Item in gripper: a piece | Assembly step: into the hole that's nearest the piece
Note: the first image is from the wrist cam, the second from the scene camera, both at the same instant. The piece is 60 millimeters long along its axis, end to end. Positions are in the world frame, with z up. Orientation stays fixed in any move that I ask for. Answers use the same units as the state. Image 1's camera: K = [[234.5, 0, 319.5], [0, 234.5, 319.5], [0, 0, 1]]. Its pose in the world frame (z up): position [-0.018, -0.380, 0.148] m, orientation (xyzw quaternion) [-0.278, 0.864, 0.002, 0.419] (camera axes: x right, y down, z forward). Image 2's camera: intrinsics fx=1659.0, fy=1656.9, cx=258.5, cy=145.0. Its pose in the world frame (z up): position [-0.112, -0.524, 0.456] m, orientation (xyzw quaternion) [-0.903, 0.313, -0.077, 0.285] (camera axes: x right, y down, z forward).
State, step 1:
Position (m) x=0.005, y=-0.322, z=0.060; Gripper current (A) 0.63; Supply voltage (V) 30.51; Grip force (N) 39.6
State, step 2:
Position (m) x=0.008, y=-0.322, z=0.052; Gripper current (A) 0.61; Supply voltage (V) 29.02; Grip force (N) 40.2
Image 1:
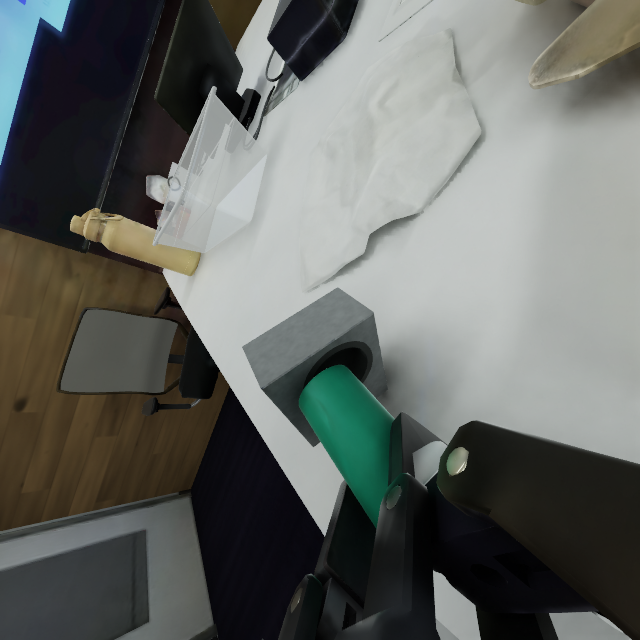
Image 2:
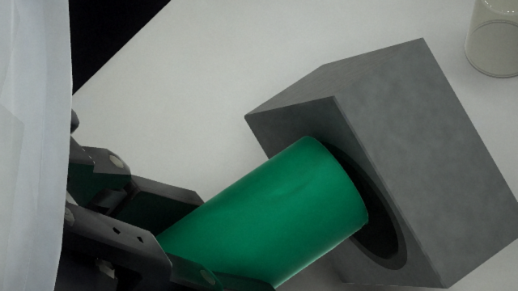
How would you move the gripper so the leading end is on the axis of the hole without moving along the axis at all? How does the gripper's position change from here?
x=0.000, y=-0.006, z=-0.009

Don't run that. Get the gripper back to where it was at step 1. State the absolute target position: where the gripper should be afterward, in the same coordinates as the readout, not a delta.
x=0.005, y=-0.322, z=0.060
